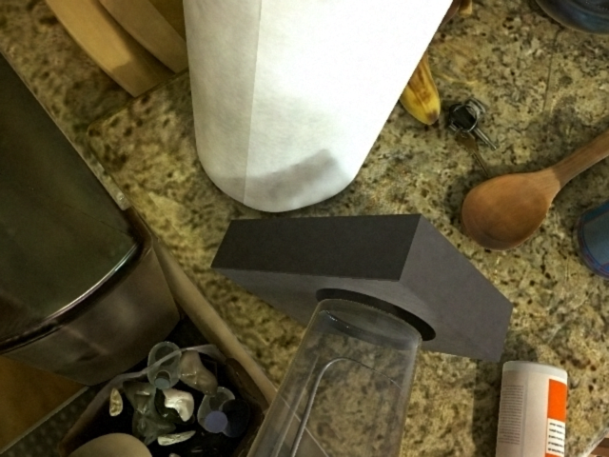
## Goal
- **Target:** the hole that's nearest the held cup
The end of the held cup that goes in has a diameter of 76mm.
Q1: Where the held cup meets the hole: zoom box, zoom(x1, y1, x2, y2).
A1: zoom(220, 157, 520, 457)
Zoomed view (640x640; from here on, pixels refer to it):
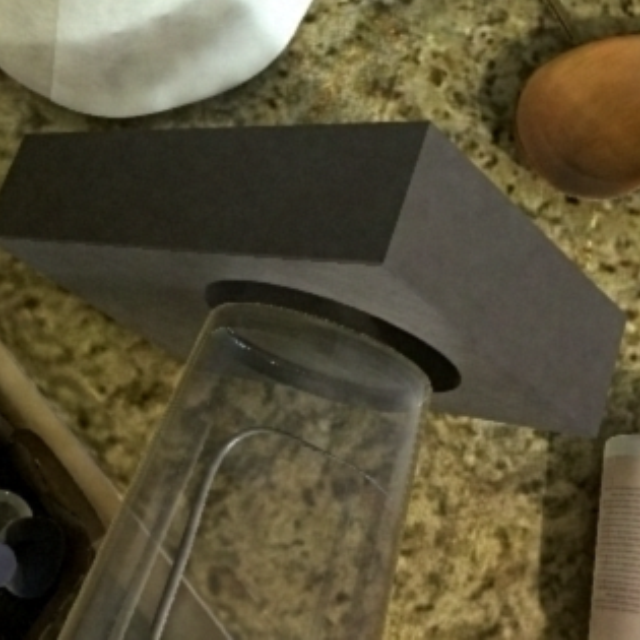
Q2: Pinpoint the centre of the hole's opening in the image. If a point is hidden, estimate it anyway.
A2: (328, 338)
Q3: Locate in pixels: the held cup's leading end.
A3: (320, 346)
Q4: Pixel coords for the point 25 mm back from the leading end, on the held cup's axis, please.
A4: (295, 423)
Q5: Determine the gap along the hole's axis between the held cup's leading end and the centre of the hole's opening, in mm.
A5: 2.1
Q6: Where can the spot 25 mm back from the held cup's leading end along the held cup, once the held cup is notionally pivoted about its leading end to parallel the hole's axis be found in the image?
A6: (294, 423)
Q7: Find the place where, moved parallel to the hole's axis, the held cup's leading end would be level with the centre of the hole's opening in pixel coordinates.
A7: (322, 340)
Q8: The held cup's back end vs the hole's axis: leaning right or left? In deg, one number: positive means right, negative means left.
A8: 1
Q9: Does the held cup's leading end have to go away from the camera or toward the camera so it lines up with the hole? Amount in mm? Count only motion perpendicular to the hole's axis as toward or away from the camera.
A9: Hard to tell from this view: probably between 8.0 mm toward and 2.0 mm away. I'd look again from closer, or from another side.
